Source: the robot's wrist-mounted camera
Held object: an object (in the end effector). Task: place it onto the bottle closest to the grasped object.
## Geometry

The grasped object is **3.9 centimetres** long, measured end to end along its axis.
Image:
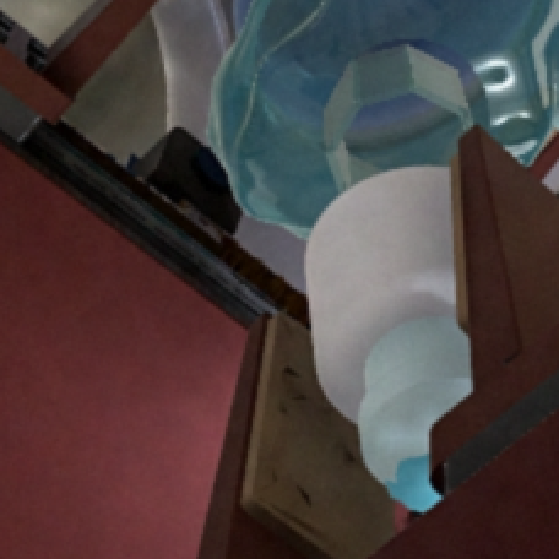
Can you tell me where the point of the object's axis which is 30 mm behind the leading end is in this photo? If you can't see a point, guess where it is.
(446, 408)

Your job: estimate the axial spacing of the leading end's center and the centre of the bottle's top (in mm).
36.8 mm

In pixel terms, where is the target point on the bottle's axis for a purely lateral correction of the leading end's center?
(420, 260)

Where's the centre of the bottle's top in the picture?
(405, 158)

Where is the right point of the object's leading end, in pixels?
(527, 240)

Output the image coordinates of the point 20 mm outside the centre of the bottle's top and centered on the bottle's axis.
(413, 210)

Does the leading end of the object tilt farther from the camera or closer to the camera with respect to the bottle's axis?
Closer

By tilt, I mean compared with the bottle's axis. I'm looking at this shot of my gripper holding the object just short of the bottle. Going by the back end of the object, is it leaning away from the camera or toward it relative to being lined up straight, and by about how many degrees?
Away from the camera, 12°

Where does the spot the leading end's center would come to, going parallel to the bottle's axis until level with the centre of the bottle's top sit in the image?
(402, 157)
